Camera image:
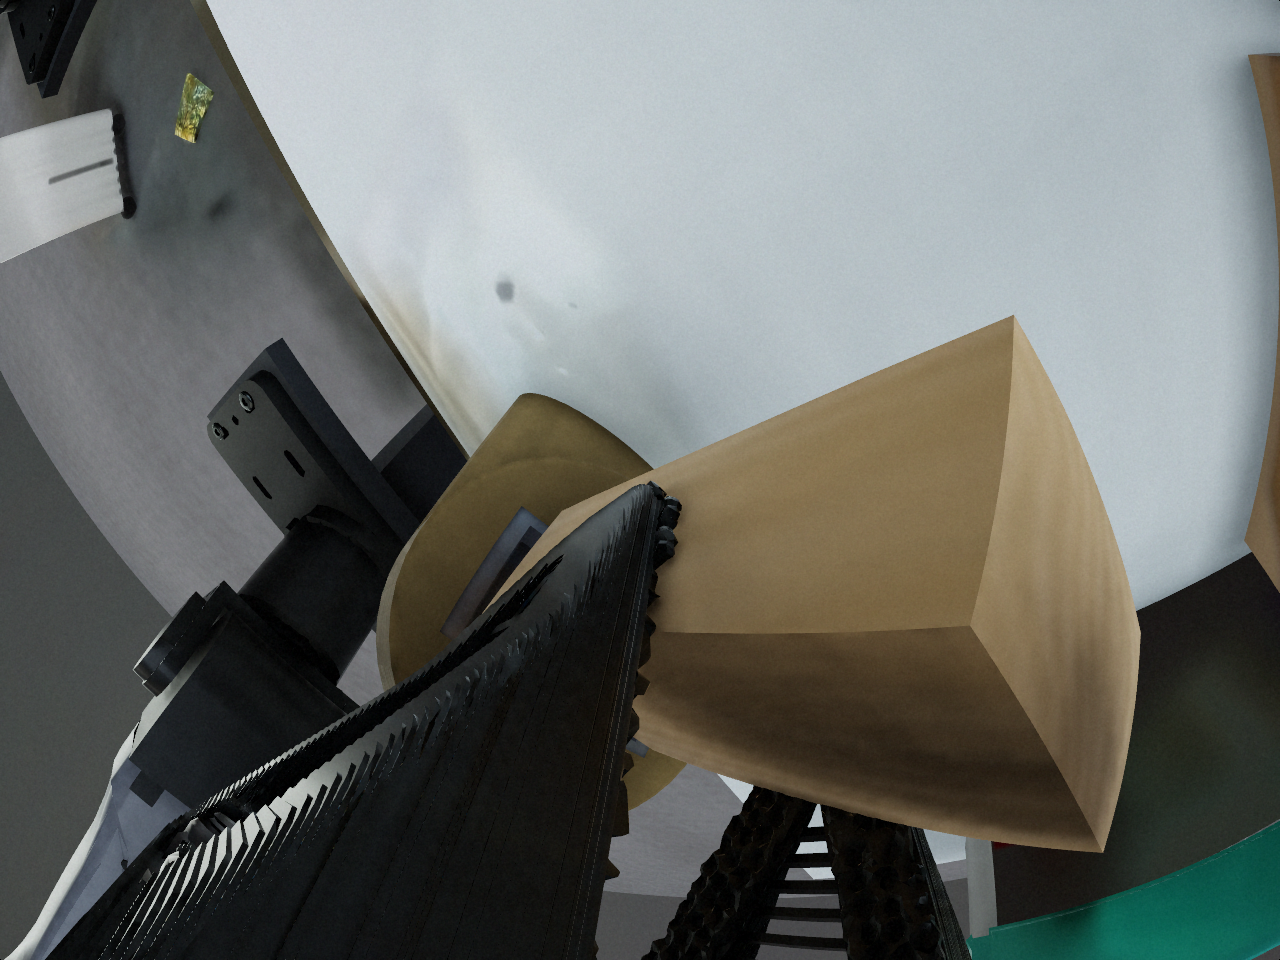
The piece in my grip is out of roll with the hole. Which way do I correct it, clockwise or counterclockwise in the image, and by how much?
Counterclockwise, by 4°.

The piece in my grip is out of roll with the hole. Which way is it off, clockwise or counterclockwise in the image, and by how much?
Clockwise, by 4°.

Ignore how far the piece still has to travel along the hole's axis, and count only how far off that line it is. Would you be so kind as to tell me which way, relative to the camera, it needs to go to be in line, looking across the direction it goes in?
Away from the camera

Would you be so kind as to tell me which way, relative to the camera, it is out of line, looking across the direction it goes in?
Toward the camera

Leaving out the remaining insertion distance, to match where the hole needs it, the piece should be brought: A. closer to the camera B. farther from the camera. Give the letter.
B

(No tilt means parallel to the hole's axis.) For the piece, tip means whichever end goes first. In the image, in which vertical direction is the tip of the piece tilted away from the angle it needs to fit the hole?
Up

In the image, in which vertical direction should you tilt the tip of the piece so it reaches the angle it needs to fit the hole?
Down

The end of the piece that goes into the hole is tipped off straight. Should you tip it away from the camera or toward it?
toward

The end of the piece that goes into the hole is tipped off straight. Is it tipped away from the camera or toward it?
away

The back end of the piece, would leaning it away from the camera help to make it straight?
Yes
